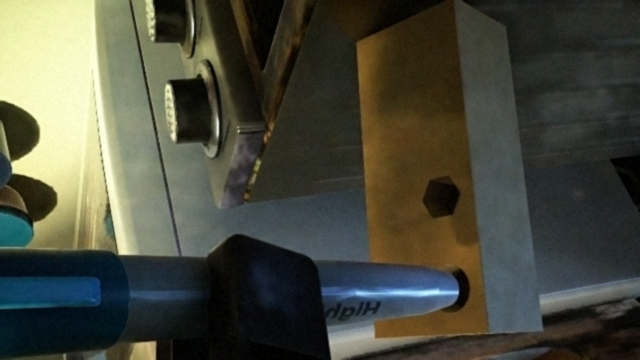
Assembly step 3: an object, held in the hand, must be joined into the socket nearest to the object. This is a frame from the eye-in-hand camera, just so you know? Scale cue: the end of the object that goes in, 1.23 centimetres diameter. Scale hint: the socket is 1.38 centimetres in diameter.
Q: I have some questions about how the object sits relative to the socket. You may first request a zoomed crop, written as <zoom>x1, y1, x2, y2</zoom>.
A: <zoom>290, 110, 540, 360</zoom>
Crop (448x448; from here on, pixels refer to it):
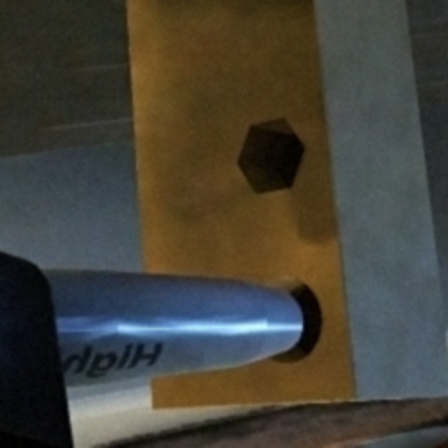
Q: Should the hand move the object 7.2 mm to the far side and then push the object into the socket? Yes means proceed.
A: No. Swing the object's back end 2.3° toward the top of the picture, pivoting on its leading end. Then make that move, and slide it straight in.
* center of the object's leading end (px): (277, 320)
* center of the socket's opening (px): (285, 319)
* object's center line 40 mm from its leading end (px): (100, 326)
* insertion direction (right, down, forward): [0.71, 0.14, 0.69]
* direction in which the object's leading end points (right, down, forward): [0.69, 0.10, 0.72]
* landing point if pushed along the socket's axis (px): (323, 322)
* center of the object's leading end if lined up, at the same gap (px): (237, 317)
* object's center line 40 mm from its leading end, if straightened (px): (93, 312)
